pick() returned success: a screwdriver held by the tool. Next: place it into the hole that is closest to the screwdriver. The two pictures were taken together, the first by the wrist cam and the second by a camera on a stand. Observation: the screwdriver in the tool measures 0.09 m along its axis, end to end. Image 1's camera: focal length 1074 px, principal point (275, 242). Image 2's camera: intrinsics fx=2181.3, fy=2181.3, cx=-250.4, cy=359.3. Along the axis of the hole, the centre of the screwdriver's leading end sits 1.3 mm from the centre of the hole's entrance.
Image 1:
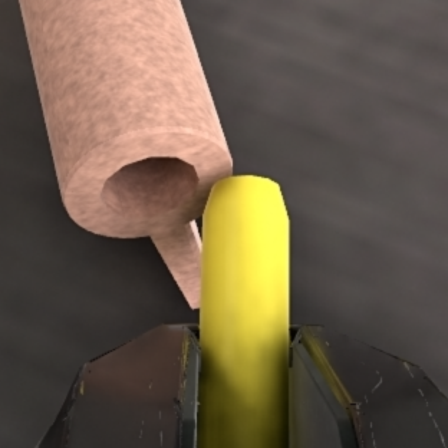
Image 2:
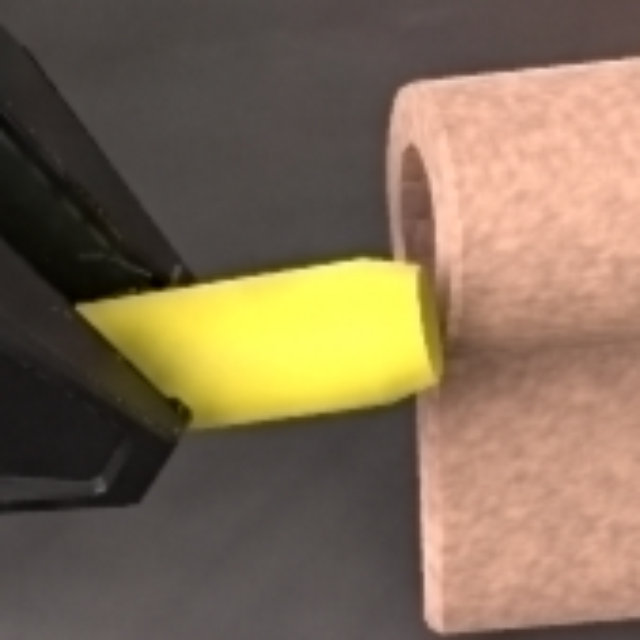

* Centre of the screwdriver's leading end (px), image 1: (246, 189)
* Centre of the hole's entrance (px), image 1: (150, 188)
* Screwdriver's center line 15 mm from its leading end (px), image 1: (244, 337)
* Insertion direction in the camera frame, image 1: [-0.27, -0.81, 0.51]
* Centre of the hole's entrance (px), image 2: (417, 222)
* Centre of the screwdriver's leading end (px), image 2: (429, 323)
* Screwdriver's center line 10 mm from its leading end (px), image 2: (253, 349)
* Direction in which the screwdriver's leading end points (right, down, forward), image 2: [0.89, -0.14, -0.43]
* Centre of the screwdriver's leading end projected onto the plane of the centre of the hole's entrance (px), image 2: (454, 321)
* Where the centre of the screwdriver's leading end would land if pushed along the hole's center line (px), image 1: (242, 178)
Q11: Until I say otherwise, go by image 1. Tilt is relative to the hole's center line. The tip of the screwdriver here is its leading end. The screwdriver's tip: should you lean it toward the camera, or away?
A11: away
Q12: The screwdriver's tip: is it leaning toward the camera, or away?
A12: toward
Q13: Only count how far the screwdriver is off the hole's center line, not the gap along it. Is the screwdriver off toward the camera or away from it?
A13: away
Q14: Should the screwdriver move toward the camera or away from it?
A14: toward
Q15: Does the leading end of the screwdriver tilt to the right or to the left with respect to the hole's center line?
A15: Right
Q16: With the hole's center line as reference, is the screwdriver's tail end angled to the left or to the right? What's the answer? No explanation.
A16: Left
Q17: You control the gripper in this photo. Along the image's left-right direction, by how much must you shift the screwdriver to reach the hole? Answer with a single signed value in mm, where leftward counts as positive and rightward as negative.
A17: +8.9 mm
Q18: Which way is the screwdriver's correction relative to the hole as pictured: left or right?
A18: Left
